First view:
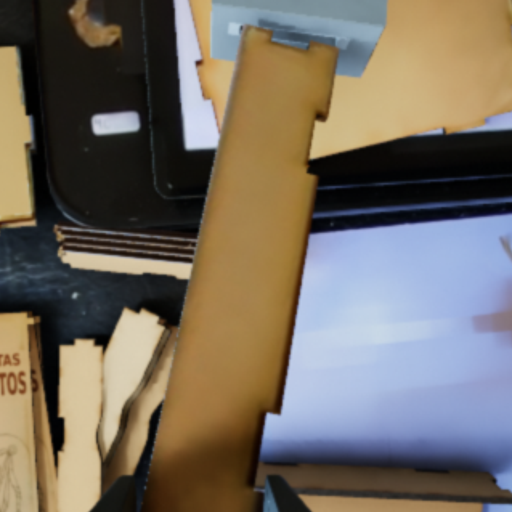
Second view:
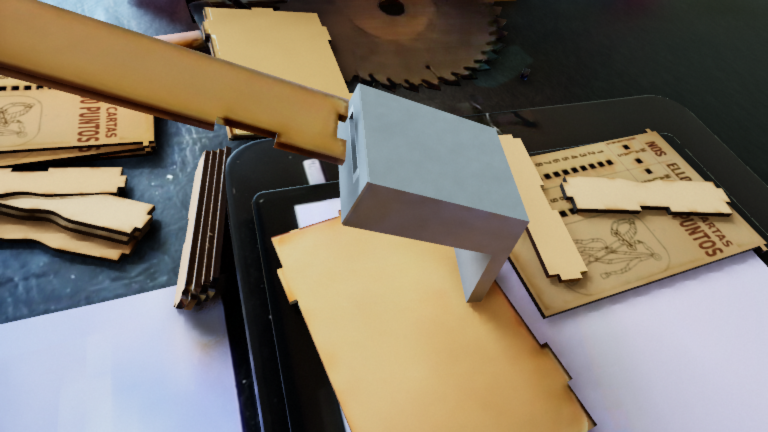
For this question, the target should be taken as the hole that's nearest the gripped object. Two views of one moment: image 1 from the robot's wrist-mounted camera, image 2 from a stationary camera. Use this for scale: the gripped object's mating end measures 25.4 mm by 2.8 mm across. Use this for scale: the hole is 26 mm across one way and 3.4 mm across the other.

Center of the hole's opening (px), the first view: (288, 36)
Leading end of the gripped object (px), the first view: (290, 38)
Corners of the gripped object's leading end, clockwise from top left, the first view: (243, 23), (339, 47), (335, 54), (241, 30)
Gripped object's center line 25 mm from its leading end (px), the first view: (274, 125)
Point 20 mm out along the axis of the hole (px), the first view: (280, 101)
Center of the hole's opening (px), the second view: (353, 141)
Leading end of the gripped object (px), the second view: (345, 131)
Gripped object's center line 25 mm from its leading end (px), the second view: (263, 106)
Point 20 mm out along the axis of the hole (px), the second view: (290, 124)
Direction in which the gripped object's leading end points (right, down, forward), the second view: [0.92, 0.22, 0.33]
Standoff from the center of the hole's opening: 3.8 mm
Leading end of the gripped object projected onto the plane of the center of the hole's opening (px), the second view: (357, 134)
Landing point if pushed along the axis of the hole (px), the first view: (291, 26)
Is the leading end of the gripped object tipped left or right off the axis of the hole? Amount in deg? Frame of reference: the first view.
3° right
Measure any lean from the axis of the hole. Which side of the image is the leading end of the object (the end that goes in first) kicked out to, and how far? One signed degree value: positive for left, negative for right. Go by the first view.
-3°
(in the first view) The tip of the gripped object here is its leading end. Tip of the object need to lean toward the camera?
No
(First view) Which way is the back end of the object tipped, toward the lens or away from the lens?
Away from the lens
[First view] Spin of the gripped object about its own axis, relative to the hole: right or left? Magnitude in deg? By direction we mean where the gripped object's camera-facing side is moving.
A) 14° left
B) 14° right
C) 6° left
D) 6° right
D
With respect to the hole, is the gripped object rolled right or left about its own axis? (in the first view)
Right
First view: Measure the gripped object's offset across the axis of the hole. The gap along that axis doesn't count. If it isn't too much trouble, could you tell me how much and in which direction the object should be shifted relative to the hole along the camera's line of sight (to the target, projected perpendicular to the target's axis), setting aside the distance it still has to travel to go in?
3.4 mm away from the camera
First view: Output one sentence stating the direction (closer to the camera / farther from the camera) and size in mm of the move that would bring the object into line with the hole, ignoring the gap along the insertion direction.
Move it 3.4 mm farther from the camera.
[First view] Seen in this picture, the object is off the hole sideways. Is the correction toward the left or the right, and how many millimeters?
Toward the left, 0.7 mm
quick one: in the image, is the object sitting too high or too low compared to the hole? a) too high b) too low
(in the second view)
a
